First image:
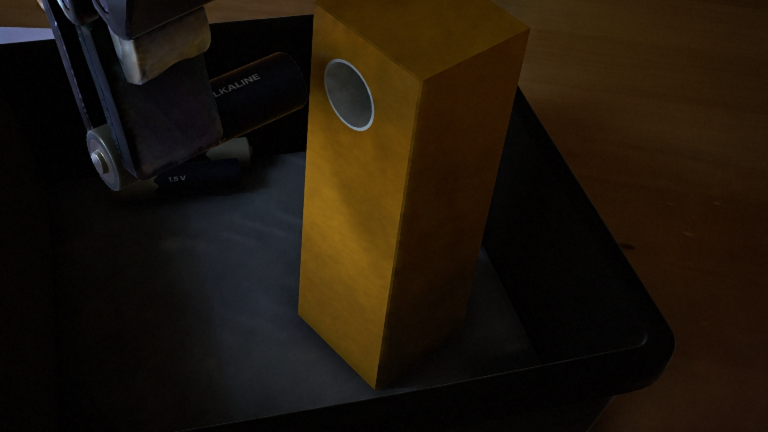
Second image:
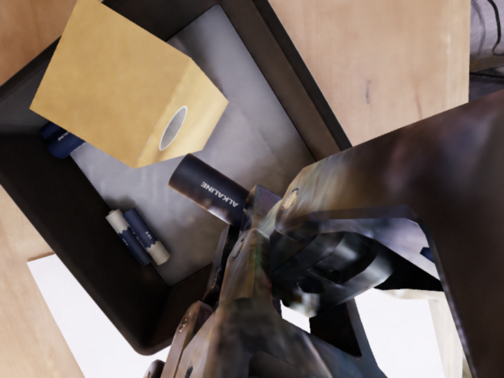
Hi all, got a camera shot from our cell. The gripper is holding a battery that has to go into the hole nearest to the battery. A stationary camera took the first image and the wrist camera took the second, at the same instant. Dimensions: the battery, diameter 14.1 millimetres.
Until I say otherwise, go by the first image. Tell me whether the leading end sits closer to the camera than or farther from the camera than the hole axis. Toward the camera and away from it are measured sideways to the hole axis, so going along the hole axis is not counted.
Farther
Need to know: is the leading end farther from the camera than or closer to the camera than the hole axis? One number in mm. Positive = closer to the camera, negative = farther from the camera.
-7.1
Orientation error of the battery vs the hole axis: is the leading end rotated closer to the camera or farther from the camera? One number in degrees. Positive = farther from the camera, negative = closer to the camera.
-3
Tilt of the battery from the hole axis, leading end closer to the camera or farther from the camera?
Closer
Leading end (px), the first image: (290, 79)
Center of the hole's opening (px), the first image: (348, 95)
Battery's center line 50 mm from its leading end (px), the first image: (98, 163)
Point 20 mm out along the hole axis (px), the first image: (281, 127)
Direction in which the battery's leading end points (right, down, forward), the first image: [0.78, -0.42, 0.47]
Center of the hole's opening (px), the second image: (173, 128)
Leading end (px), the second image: (178, 168)
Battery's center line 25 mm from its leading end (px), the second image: (237, 206)
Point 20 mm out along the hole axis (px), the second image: (222, 157)
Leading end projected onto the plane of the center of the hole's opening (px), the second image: (157, 156)
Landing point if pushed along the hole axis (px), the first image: (318, 67)
